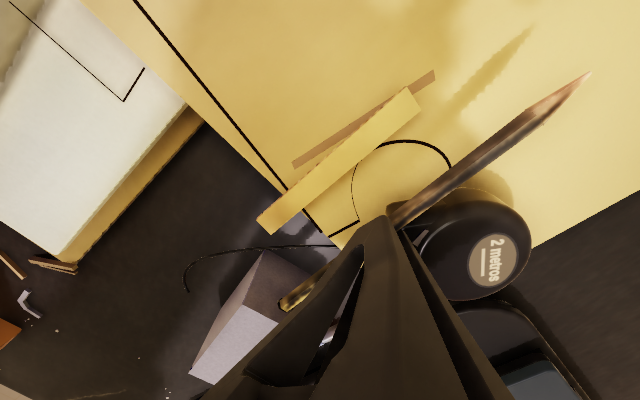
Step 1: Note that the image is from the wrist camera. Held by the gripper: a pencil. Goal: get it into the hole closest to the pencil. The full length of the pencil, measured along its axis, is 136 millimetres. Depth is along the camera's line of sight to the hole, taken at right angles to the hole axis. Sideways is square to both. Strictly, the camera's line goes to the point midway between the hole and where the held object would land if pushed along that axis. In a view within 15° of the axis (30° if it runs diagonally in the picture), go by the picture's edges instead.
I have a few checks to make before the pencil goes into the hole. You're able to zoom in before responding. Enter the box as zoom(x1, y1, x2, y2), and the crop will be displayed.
zoom(230, 250, 330, 350)
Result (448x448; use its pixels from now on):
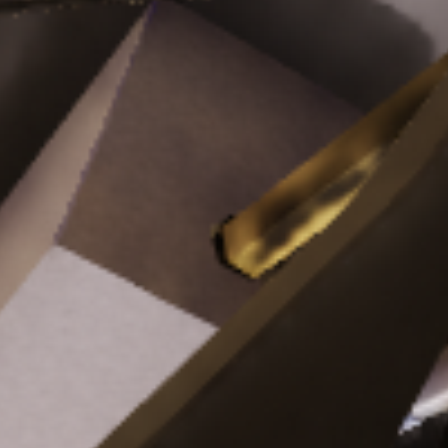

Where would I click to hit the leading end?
(247,245)

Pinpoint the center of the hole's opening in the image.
(241,246)

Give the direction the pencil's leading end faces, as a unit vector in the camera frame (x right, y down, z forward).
[-0.65, 0.62, 0.44]

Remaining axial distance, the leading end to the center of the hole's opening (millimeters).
2 mm

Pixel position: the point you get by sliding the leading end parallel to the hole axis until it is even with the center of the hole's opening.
(239,254)

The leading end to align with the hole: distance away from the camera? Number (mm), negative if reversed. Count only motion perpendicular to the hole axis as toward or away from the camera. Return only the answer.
1

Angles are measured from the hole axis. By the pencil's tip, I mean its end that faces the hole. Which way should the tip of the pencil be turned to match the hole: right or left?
Right
